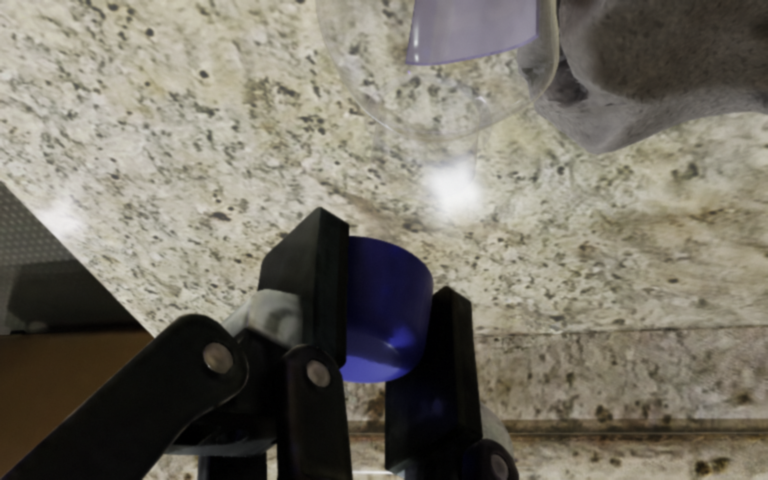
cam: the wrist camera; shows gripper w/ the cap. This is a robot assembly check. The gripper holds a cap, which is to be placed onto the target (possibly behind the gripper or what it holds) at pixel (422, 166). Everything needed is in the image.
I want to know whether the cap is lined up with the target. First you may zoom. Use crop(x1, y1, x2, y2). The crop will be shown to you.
crop(110, 20, 510, 420)
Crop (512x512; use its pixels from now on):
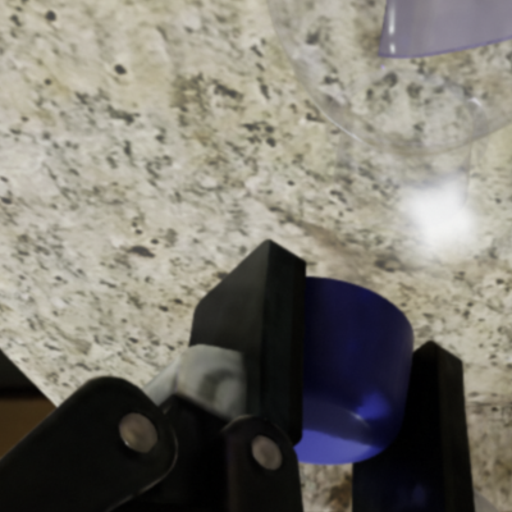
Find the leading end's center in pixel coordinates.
x=325, y=329
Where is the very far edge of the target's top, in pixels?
x=392, y=230
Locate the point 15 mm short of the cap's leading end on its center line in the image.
x=311, y=403
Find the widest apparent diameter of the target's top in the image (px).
137
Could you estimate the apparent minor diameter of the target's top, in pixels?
91
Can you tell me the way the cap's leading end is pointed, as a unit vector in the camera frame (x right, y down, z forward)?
[0.14, -0.80, 0.59]
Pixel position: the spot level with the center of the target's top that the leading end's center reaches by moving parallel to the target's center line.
x=346, y=200
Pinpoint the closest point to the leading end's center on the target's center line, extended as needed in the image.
x=383, y=318
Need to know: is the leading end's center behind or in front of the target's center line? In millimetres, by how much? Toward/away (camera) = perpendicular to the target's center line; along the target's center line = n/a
5.9 mm behind
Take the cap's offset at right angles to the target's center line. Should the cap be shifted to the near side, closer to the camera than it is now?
Yes
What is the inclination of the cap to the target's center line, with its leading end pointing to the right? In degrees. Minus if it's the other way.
0.7
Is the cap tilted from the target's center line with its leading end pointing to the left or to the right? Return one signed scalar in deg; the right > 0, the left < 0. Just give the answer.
0.7
